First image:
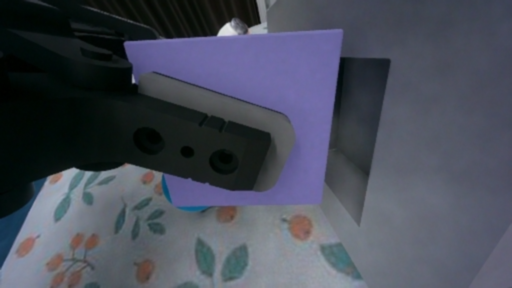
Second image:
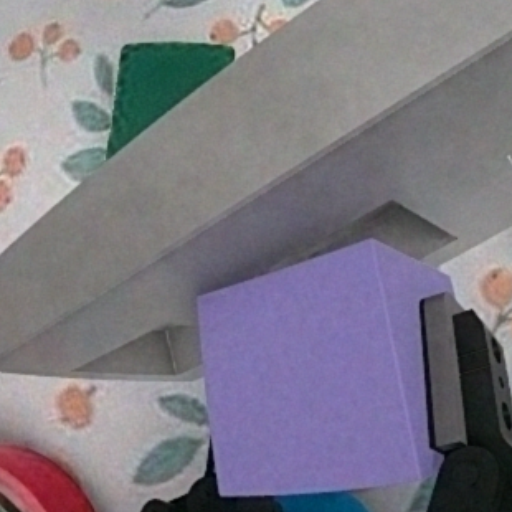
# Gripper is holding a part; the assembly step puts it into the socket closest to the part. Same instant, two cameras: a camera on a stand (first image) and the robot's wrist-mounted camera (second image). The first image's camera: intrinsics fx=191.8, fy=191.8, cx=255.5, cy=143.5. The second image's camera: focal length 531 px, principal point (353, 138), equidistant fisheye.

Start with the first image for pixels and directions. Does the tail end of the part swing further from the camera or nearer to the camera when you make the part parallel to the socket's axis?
nearer
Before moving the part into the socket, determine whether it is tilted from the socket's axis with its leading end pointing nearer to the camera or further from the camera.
nearer
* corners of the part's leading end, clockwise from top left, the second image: (195, 296), (371, 236), (450, 275), (305, 319)
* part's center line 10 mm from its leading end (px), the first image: (284, 110)
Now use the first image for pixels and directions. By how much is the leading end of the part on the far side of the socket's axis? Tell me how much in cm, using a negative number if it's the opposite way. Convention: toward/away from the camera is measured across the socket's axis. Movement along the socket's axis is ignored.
0.2
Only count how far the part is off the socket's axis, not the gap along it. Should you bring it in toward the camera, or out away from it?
In toward the camera
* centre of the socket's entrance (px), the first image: (327, 128)
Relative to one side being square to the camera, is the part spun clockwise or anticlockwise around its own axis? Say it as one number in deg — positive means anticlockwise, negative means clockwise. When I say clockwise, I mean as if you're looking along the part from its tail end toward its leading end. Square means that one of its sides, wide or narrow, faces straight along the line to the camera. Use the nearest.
-16
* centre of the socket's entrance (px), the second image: (350, 265)
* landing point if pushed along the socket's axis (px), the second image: (324, 269)
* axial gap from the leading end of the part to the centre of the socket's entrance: 0.5 cm
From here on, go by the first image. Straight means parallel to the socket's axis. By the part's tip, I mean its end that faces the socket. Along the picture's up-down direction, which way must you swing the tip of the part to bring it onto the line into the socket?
Upward
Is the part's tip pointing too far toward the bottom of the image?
Yes
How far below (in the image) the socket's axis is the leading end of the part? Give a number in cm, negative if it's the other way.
-0.8
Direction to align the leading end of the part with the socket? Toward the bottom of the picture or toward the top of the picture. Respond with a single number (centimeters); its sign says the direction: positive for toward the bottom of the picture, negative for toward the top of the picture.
0.8
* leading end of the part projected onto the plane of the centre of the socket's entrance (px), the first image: (323, 108)
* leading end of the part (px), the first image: (310, 109)
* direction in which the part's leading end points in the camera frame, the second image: [-0.17, -0.84, 0.51]
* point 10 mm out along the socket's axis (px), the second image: (363, 298)
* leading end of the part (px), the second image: (331, 287)
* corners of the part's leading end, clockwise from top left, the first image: (301, 40), (344, 28), (321, 205), (296, 141)
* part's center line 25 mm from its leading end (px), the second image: (347, 380)
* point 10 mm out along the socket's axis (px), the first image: (302, 132)
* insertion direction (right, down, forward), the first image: [0.99, -0.15, 0.07]
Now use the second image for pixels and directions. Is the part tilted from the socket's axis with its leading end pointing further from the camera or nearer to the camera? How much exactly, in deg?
1° nearer
